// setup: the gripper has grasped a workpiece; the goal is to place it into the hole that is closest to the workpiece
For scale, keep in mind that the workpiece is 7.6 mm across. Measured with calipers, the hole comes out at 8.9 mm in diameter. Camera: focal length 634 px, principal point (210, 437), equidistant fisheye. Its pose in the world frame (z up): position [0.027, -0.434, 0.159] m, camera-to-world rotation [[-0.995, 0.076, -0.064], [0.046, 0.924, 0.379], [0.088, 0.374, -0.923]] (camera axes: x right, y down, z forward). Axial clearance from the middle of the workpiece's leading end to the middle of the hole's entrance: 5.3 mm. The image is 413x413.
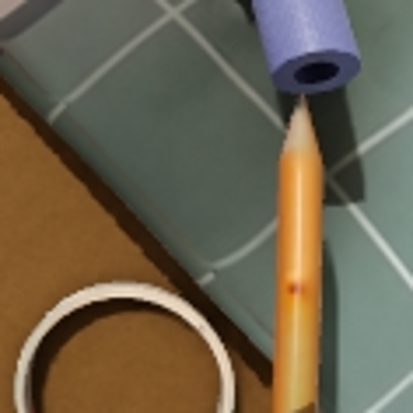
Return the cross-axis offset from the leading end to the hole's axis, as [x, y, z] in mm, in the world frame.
[-4.7, 0.4, -2.4]
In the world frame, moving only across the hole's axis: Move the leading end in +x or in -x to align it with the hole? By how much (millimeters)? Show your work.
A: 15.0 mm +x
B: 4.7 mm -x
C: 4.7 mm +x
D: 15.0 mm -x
Move right ≈ 3.7 mm, along [-0.94, -0.19, 0.27]
Move away from the camera ≈ 3.8 mm, along [-0.32, 0.29, -0.90]
x: 3.7 × -0.94 + 3.8 × -0.32 = -4.7 mm
=> B
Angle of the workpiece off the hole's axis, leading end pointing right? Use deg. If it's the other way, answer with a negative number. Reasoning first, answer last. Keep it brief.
Leading end at (301, 92)
50 mm back along its center line: (296, 365)
If it were straight, that would be at (357, 361)
The difference has a component of 60.3 px left
At about 5.91 px/mm, that's 60.3 / 5.91 = 10.2 mm
Its rear end leans asin(10.2 / 50) = 12° that way, so its leading end points right
=> +12
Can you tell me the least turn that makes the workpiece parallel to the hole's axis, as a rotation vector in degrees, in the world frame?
[3, -4, 11]
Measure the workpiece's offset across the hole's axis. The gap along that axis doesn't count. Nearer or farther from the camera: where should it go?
farther
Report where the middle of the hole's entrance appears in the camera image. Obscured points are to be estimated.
(316, 73)
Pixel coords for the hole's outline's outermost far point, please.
(318, 83)
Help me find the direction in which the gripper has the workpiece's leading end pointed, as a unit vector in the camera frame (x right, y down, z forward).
[0.04, -1.00, -0.09]
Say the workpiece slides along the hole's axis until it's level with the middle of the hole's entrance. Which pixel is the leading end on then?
(295, 68)
